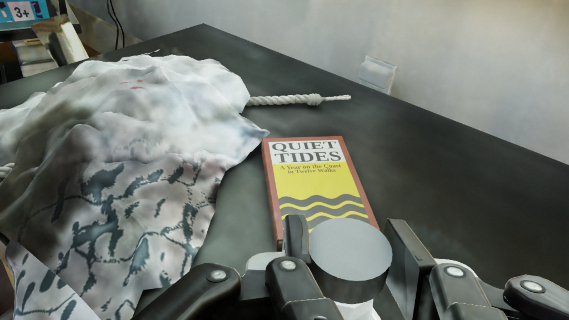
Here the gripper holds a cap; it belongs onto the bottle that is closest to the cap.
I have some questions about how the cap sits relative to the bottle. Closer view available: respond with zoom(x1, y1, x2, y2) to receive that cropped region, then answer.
zoom(290, 200, 410, 320)
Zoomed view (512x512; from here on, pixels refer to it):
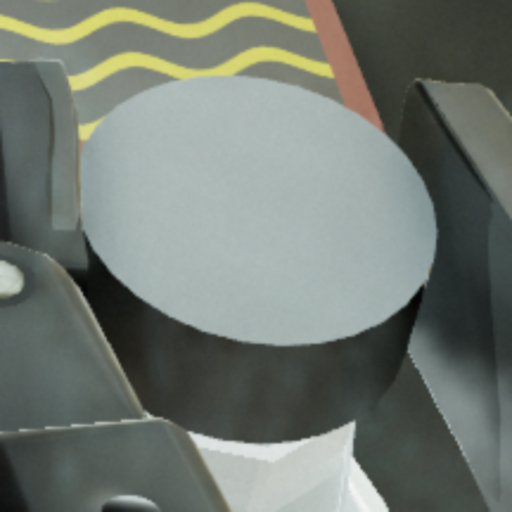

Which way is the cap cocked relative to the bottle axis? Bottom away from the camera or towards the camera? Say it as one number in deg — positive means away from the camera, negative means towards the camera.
0

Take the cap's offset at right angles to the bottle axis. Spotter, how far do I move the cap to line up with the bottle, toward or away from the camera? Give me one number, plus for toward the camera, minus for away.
-3.6 mm

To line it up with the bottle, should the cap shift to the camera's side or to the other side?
the other side

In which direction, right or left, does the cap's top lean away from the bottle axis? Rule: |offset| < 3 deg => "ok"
ok

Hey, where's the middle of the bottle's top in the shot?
(228, 344)

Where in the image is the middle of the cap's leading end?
(233, 297)

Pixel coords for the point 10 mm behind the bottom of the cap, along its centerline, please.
(250, 216)

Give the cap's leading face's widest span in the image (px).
352 px

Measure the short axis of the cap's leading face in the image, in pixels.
262 px

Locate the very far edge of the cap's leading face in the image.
(261, 178)

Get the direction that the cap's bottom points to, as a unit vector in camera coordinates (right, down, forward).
[-0.06, 0.81, 0.58]

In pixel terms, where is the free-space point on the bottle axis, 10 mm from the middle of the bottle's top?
(245, 270)

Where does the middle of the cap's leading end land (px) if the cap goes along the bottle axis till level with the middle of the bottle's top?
(216, 374)
